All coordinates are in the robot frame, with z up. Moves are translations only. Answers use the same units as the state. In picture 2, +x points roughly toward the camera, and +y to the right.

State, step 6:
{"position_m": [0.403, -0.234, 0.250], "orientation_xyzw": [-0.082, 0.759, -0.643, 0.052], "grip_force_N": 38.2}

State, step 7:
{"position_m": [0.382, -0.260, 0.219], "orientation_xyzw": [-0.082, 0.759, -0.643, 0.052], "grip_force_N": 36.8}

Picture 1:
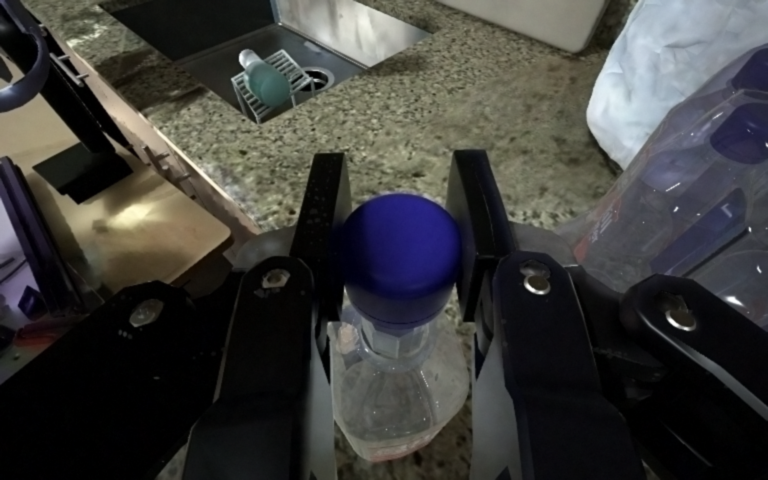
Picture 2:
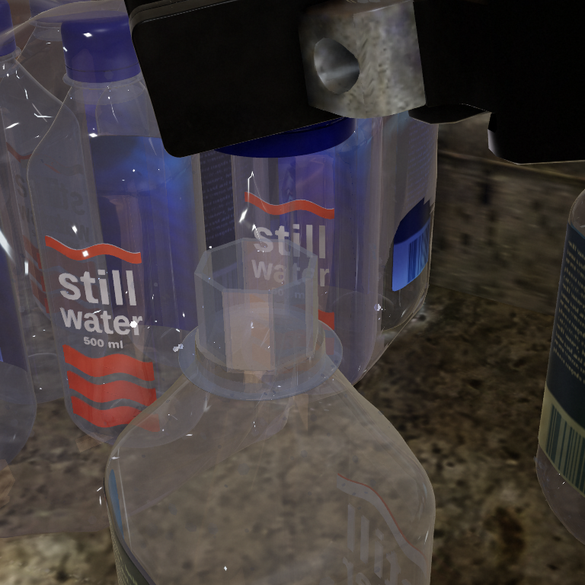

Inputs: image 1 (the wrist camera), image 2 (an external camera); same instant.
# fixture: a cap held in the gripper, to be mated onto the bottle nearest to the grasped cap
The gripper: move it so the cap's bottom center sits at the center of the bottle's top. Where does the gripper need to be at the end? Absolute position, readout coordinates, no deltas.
[0.382, -0.264, 0.192]
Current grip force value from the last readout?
36.8 N
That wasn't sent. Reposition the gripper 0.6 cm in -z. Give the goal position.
[0.382, -0.260, 0.213]
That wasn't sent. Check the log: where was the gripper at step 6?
[0.403, -0.234, 0.250]
